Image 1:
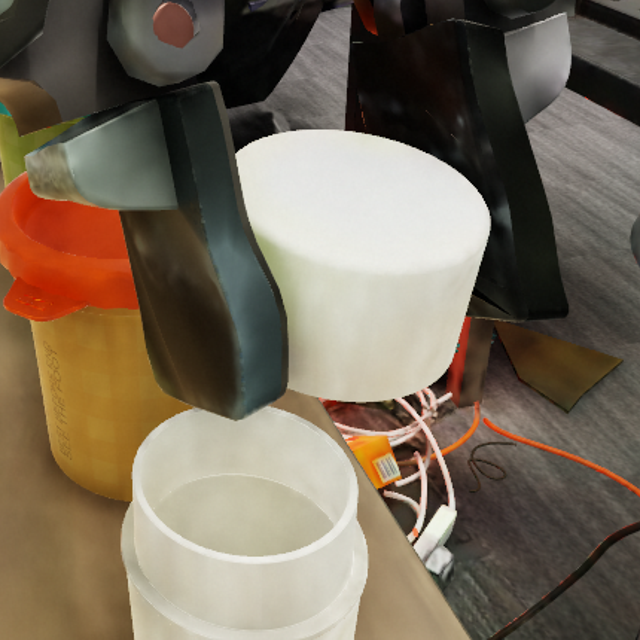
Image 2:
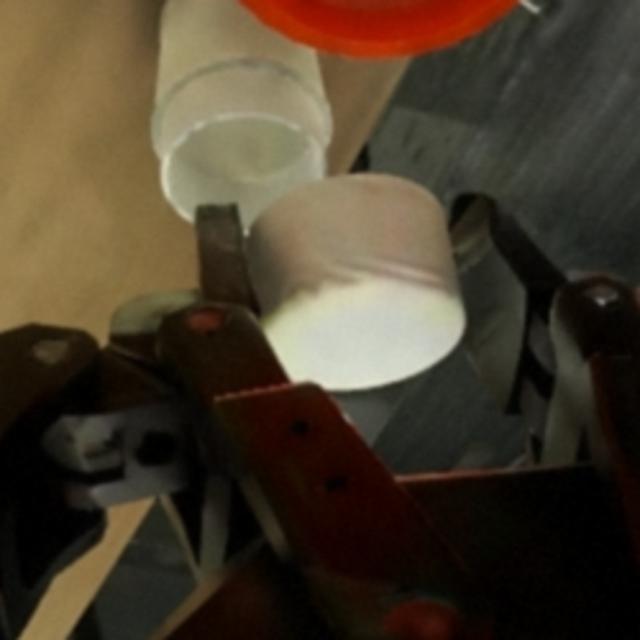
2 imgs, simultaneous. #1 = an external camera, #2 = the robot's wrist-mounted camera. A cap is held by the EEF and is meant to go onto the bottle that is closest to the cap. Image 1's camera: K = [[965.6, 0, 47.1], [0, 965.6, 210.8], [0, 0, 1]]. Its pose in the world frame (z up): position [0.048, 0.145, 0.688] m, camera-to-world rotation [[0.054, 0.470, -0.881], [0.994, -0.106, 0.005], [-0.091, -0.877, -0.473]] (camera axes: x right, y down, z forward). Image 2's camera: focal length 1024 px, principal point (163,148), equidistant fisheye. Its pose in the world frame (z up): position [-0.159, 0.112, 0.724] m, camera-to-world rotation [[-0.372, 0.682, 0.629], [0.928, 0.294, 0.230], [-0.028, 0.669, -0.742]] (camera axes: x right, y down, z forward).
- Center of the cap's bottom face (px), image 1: (324,314)
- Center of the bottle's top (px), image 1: (242,474)
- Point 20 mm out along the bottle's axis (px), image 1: (243,353)
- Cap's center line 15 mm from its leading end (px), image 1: (345,221)
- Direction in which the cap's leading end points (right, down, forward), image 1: [-0.02, 0.83, 0.55]
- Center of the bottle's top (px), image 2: (244,177)
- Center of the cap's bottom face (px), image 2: (345,237)
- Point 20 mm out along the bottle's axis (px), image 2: (248,263)
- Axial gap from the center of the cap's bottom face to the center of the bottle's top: 17.7 mm
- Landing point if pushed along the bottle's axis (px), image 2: (335,163)
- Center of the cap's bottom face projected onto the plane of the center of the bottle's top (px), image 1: (319,417)
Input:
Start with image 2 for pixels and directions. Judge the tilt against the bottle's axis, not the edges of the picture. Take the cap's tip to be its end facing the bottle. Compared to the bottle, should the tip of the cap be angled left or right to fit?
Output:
Right.
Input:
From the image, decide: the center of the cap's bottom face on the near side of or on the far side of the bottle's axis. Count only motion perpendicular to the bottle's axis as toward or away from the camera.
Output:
Near side
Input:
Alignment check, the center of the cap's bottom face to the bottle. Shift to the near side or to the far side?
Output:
Far side
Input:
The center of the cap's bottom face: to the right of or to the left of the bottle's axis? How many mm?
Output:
Right, 16.2 mm
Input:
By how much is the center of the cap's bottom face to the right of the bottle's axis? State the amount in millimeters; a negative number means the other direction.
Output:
16.2
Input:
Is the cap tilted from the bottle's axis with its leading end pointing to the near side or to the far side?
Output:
Near side
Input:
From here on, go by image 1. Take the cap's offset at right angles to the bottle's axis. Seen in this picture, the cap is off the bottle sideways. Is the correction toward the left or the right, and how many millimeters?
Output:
Toward the left, 10.0 mm
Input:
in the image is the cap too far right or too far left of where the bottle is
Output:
too far right
